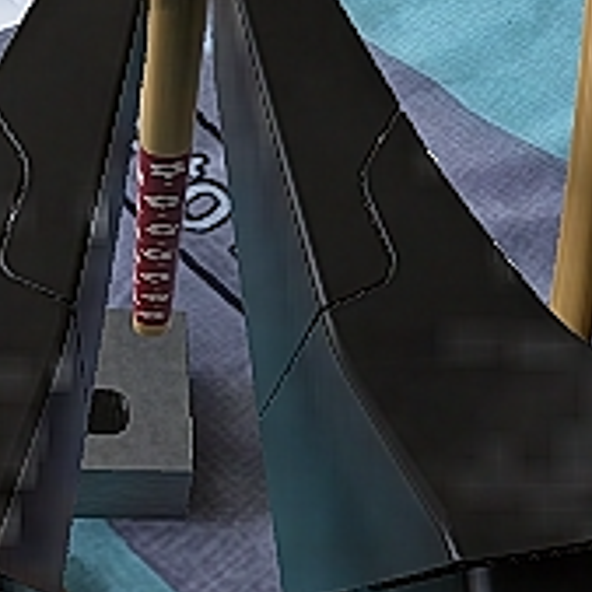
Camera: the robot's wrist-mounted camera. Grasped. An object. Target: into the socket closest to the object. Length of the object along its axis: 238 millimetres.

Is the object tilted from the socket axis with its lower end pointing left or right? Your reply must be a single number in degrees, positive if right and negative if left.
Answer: 1

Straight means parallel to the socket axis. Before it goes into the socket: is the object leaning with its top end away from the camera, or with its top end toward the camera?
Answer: toward

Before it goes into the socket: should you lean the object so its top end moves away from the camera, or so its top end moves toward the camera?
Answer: away

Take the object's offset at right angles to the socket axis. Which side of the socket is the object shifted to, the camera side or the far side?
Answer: The far side, 13.0 mm.

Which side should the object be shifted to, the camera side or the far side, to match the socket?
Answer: The camera side, 13.0 mm.

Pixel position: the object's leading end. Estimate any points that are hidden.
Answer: (151, 321)

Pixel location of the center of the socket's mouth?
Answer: (102, 412)

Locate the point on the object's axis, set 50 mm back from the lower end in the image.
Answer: (159, 229)

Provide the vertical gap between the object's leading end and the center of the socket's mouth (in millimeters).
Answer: 19.2 mm

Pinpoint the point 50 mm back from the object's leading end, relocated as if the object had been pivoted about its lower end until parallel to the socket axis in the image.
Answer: (163, 176)

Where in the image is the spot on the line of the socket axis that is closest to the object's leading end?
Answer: (102, 372)

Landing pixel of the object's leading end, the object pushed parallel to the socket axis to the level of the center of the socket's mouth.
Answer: (148, 364)
